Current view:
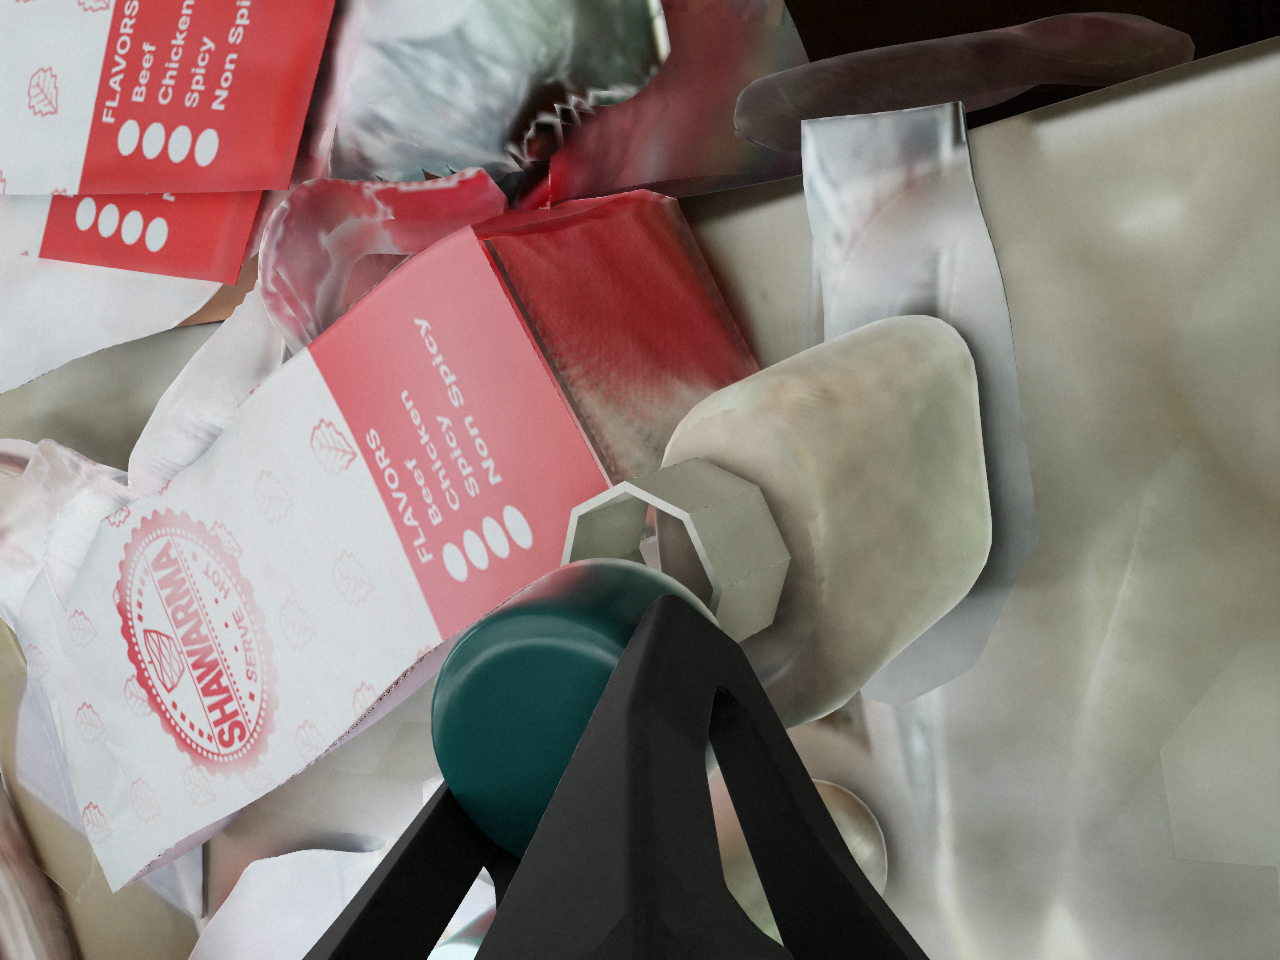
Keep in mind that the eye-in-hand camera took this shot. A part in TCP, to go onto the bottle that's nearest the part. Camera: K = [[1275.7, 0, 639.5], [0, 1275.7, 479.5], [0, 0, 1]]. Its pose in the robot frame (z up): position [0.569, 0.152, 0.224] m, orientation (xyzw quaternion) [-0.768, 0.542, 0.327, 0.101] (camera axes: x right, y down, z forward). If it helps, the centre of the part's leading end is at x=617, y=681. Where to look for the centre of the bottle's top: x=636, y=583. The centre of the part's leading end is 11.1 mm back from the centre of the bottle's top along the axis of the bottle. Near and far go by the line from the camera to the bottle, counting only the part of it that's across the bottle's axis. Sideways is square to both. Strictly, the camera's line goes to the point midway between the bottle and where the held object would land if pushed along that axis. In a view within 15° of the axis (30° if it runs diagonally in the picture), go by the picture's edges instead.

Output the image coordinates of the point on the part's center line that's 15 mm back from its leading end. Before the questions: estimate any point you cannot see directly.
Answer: x=575, y=725
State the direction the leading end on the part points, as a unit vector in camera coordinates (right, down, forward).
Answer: [0.34, -0.22, 0.91]
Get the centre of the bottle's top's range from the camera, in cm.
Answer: 18.6 cm
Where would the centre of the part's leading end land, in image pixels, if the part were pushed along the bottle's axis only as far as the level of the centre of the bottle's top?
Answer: x=665, y=657
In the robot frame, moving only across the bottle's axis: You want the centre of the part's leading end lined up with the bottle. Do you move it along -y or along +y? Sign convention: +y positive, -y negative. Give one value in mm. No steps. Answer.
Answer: +7.7
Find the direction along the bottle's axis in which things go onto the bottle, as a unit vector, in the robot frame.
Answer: [0.00, 0.00, -1.00]
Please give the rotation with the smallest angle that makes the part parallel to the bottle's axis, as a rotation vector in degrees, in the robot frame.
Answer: [-17, -5, 0]
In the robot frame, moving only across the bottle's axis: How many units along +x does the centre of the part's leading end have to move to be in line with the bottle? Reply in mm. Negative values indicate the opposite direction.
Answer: +8.5
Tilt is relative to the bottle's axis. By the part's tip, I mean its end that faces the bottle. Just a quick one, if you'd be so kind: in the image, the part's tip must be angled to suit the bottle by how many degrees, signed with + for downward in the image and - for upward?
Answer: +9°
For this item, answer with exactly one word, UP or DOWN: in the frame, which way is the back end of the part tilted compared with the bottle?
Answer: DOWN
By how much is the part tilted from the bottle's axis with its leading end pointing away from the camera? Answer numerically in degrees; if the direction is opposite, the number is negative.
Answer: +16
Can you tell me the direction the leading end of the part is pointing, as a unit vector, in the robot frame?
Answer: [-0.09, 0.29, -0.95]
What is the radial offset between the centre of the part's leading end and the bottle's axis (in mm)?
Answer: 11.5
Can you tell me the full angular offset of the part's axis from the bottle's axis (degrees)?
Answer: 18
